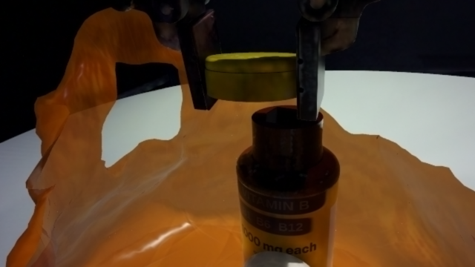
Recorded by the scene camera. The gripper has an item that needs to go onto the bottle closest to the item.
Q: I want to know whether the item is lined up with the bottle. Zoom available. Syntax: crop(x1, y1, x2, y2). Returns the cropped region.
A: crop(110, 0, 350, 240)
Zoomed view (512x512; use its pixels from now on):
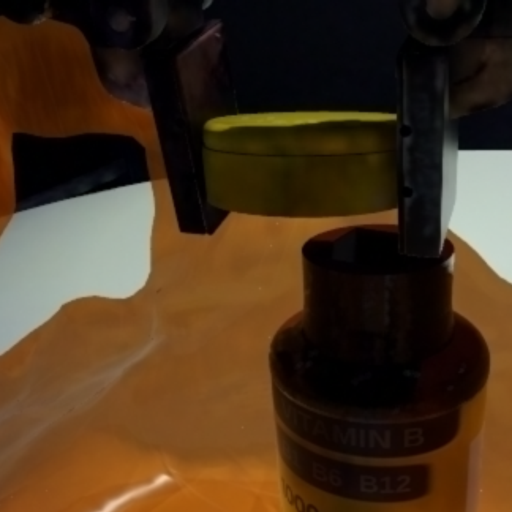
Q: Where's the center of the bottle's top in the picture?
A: (377, 246)
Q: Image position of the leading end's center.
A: (309, 195)
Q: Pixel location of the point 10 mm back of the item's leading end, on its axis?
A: (309, 143)
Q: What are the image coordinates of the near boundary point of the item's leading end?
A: (303, 217)
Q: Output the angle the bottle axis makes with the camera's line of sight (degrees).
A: 70
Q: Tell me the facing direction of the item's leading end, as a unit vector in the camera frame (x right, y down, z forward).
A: [0.02, 0.95, 0.31]
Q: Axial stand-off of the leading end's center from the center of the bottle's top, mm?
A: 14.9 mm
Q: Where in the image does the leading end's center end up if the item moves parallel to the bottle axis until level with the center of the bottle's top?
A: (311, 266)
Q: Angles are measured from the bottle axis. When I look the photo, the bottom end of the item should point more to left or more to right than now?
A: right
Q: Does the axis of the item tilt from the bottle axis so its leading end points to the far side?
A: no
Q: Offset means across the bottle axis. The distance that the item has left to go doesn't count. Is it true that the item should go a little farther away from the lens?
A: Yes
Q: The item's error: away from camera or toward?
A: Toward the camera.
